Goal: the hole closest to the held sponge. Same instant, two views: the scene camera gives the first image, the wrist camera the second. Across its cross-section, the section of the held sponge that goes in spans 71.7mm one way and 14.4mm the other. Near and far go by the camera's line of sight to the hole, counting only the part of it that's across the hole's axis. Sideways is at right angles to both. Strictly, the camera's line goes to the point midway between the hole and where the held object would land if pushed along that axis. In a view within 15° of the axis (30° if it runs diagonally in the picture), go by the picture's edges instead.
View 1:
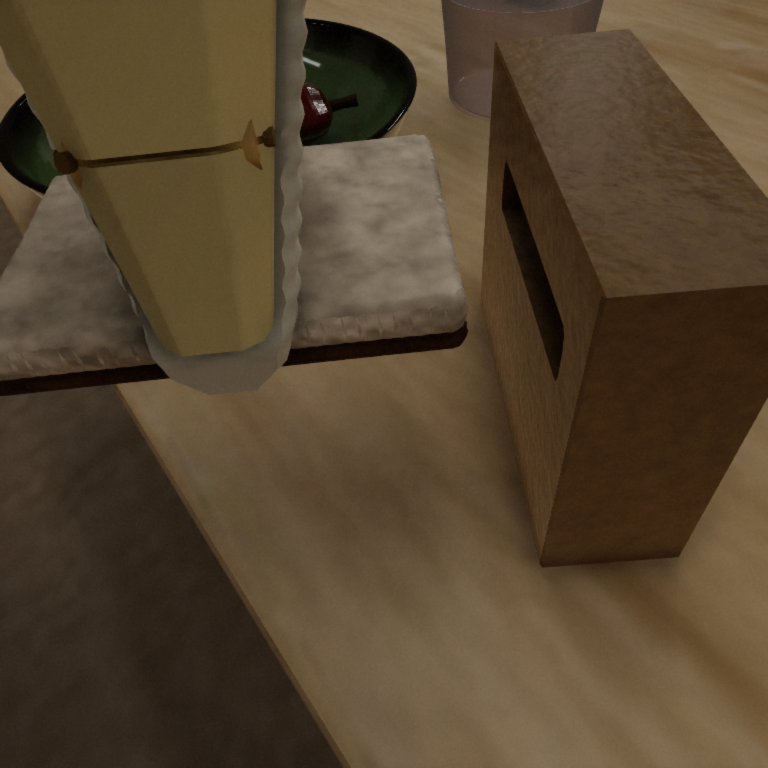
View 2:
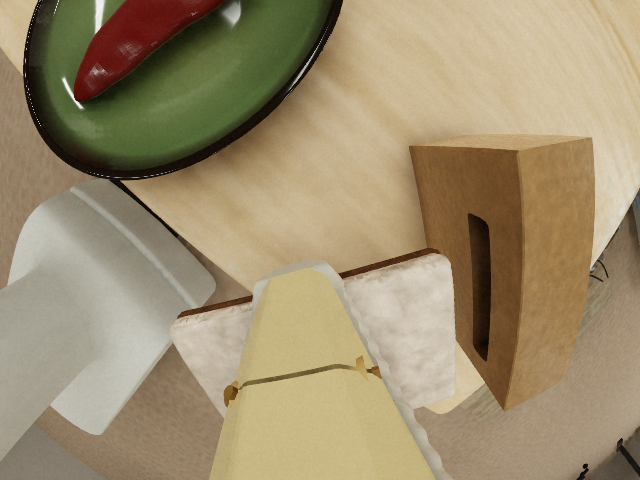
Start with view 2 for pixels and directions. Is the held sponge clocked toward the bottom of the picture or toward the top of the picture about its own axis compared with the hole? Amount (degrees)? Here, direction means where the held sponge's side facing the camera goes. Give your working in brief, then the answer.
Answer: Across its leading end, its midline runs from (446, 252) to (454, 384)
Matched to the hole, that would run from (446, 252) to (454, 384)
So it's rolled about 0°
Answer: 0°

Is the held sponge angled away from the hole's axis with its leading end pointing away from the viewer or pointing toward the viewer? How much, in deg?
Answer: toward, 1°

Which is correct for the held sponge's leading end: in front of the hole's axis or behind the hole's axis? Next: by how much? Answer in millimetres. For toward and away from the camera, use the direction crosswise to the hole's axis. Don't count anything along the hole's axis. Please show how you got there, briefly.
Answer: View 2: leading end at (453, 329), hole at (481, 295)
View 1: leading end at (450, 226), hole at (527, 258)
Let g be the gap along the axis, d the offset away from view 2's camera, and s the offset downward in view 2
s ≈ 9.6 mm
In view 2 it looks 14.9 mm out along the axis: 0.91 g + 0.42 d - 0.02 s = 14.9
In view 1 it looks -9.0 mm across the axis (down is positive): 1.0 d - 0.03 s = -9.0
Solving: g = 20.6 mm, d = -8.7 mm
Answer: in front, 8.7 mm

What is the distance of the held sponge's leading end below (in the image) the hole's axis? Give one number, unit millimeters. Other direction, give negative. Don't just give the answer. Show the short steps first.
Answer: Leading end at (453, 329), hole at (481, 295)
Gap along the axis ≈ 20.5 mm
Pushed straight in, it lands at (495, 313)
Its miss has a component of 21.7 px toward the bottom of the picture
Scale that way ≈ 2.27 px/mm
Offset = 21.7 / 2.27 = 9.6 mm
Answer: 9.6

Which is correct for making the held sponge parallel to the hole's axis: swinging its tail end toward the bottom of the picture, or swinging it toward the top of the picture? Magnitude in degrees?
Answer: 0°
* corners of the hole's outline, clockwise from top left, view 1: (505, 156), (566, 332), (556, 385), (501, 207)
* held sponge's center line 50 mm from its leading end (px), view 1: (246, 249)
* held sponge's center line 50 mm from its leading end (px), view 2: (332, 364)
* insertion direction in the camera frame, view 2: [0.97, -0.26, -0.04]
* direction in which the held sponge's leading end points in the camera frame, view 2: [0.96, -0.27, -0.06]
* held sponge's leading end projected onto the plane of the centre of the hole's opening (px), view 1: (534, 219)

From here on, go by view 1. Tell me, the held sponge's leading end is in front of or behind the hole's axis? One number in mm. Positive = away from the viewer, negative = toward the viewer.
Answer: -9.1
